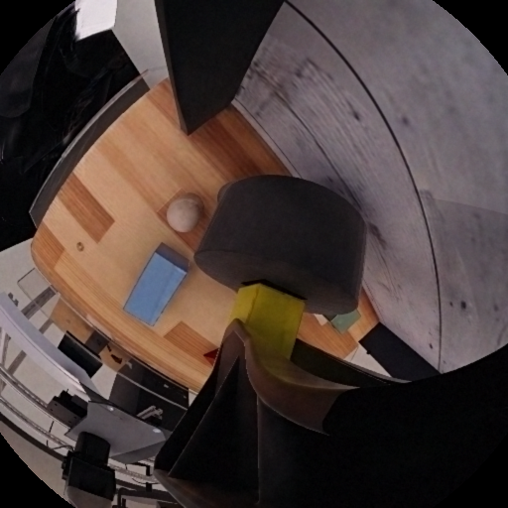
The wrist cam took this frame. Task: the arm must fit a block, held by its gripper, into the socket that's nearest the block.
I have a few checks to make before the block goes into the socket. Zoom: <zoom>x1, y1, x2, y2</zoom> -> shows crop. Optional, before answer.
<zoom>200, 240, 350, 390</zoom>
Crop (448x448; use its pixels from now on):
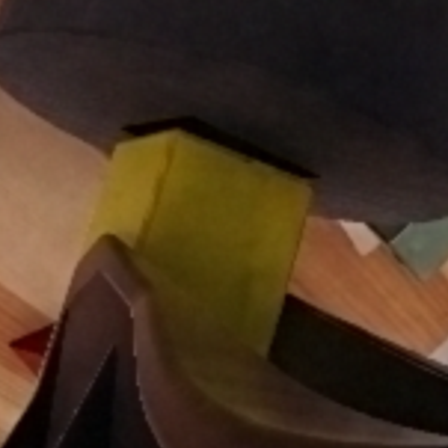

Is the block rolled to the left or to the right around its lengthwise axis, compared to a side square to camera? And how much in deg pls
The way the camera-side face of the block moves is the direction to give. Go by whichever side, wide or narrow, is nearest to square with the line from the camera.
25° right

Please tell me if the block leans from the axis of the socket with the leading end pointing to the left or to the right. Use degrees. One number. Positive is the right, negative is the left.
-1

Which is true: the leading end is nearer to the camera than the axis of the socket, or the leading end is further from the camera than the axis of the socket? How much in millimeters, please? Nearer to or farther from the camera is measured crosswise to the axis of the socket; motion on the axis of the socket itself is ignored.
Hard to tell from this view: somewhere between 9.0 mm nearer and 2.0 mm further. A closer look or another angle would help.

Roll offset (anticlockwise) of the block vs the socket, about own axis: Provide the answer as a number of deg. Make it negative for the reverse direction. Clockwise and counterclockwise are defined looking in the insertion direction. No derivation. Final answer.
5
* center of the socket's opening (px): (216, 152)
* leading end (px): (211, 161)
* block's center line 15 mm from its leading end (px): (188, 238)
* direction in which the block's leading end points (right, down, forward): [0.30, -0.89, 0.35]
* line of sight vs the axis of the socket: 77°
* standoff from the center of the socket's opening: 3.0 mm
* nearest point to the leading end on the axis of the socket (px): (211, 166)
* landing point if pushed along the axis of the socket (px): (216, 146)
